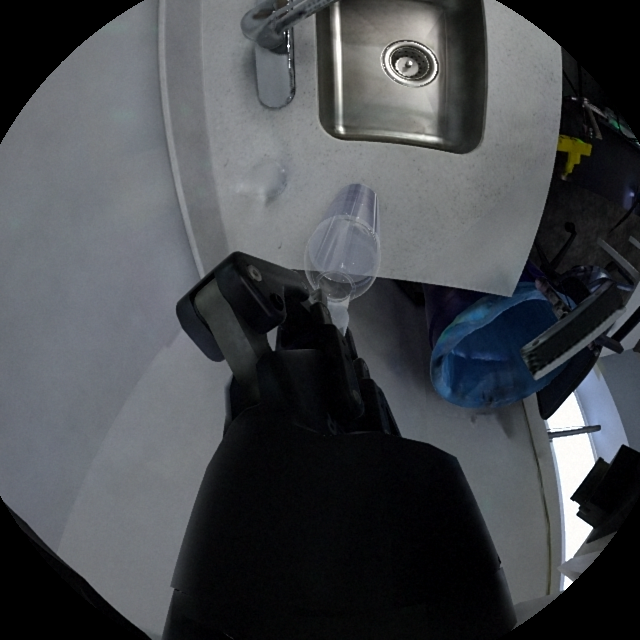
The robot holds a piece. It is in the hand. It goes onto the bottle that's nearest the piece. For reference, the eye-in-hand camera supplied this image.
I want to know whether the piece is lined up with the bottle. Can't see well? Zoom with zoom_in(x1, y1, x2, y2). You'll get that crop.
zoom_in(280, 270, 390, 380)
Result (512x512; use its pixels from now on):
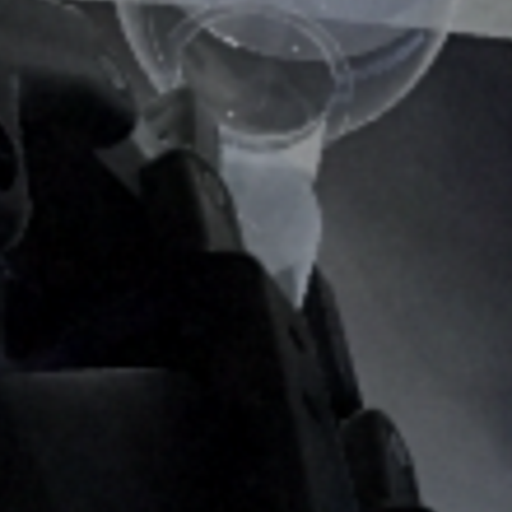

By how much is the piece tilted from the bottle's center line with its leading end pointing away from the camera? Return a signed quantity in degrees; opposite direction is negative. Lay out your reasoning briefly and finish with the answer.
Leading end at (221, 216)
10 mm back along its center line: (204, 255)
If it were straight, that would be at (209, 262)
The difference has a component of 4.8 px closer to the camera
At about 5.13 px/mm, that's 4.8 / 5.13 = 0.9 mm
Its tail end leans asin(0.9 / 10) = 5° that way, so its leading end points farther from the camera
So: 5

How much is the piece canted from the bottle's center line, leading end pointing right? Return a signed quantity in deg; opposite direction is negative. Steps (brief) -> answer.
Leading end at (221, 216)
10 mm back along its center line: (204, 255)
If it were straight, that would be at (209, 262)
The difference has a component of 6.0 px left
At about 7.15 px/mm, that's 6.0 / 7.15 = 0.8 mm
Its tail end leans asin(0.8 / 10) = 5° that way, so its leading end points right
So: 5

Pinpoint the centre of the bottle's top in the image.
(253, 91)

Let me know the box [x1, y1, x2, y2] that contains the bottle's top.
[157, 5, 352, 169]

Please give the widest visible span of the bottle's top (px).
198 px

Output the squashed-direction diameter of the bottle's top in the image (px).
160 px

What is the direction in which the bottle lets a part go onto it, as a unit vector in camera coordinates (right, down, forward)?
[0.19, -0.66, 0.73]

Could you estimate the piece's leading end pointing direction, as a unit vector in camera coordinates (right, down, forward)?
[0.26, -0.56, 0.79]

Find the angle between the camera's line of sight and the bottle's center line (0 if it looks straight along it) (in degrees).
36°

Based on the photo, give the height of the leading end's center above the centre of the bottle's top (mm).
32.2 mm

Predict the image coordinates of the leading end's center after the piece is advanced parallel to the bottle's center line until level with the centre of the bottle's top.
(254, 91)
